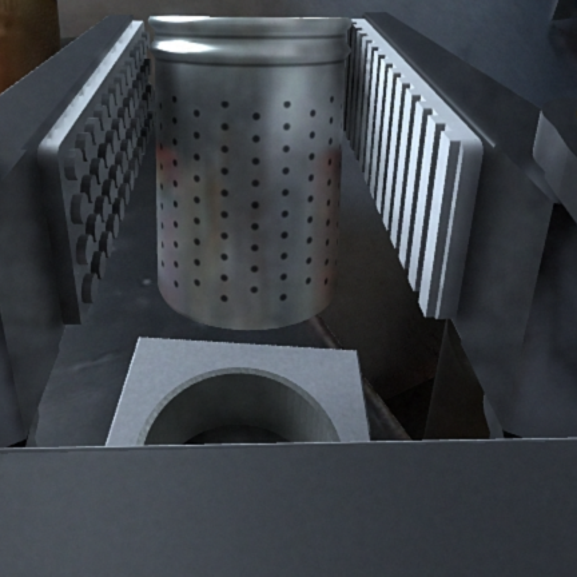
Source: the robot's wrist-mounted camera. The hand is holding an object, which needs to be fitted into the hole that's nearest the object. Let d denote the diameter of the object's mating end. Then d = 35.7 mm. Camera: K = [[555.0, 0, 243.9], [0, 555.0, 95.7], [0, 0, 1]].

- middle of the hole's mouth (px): (238, 454)
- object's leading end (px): (247, 286)
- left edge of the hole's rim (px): (142, 451)
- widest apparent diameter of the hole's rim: 196 px
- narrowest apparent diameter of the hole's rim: 191 px
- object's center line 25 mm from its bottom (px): (248, 165)
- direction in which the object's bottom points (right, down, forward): [-0.01, 0.99, 0.14]
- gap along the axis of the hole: 37.0 mm
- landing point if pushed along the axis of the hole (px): (244, 416)
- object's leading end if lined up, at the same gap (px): (240, 318)
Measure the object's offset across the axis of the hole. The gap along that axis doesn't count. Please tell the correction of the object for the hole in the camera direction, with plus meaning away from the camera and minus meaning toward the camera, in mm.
-8.8 mm
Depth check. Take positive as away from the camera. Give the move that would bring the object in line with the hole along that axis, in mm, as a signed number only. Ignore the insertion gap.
-8.8
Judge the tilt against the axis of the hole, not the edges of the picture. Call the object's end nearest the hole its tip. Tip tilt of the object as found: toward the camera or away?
As found, the tip is tilted 14° toward the camera.
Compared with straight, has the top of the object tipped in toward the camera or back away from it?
It has tipped 14 degrees back away from the camera.
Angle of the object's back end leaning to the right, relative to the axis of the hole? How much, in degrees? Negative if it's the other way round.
0
